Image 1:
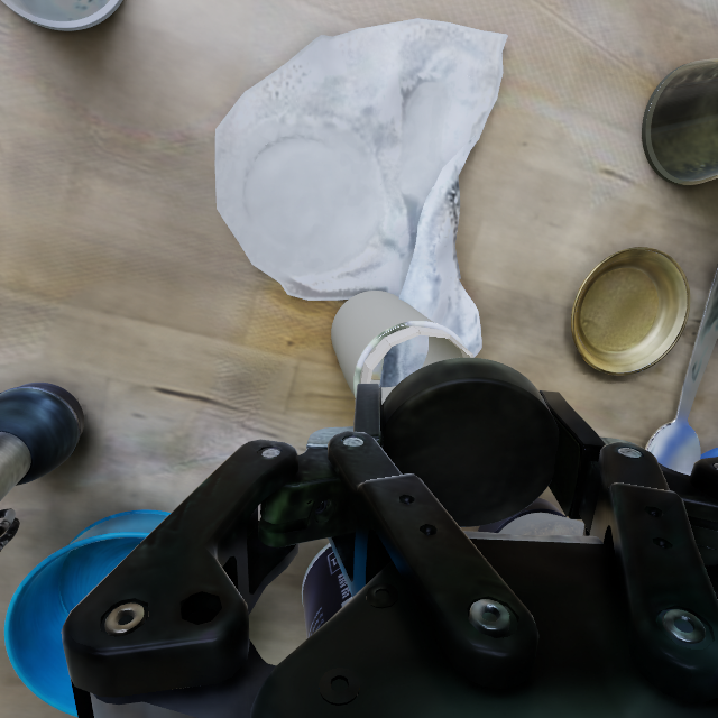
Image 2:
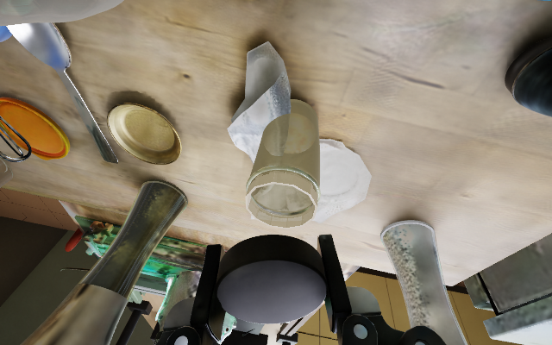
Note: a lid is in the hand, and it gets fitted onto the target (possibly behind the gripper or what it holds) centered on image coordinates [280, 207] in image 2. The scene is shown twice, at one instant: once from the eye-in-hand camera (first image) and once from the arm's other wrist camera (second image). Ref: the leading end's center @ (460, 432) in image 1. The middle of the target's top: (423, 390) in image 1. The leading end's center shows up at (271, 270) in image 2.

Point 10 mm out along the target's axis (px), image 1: (432, 399)
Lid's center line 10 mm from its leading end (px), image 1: (466, 452)
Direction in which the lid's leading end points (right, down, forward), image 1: [0.02, -0.44, 0.90]
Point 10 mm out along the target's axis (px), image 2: (278, 221)
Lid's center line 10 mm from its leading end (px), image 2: (271, 289)
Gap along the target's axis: 39.3 mm
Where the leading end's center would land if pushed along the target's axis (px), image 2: (281, 207)
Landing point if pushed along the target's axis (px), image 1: (422, 391)
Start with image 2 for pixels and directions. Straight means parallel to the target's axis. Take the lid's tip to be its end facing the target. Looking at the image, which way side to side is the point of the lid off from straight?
Left
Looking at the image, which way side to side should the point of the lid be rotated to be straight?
Right
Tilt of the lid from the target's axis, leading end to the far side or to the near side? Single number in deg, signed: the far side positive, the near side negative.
13
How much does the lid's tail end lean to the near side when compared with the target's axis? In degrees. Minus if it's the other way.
13
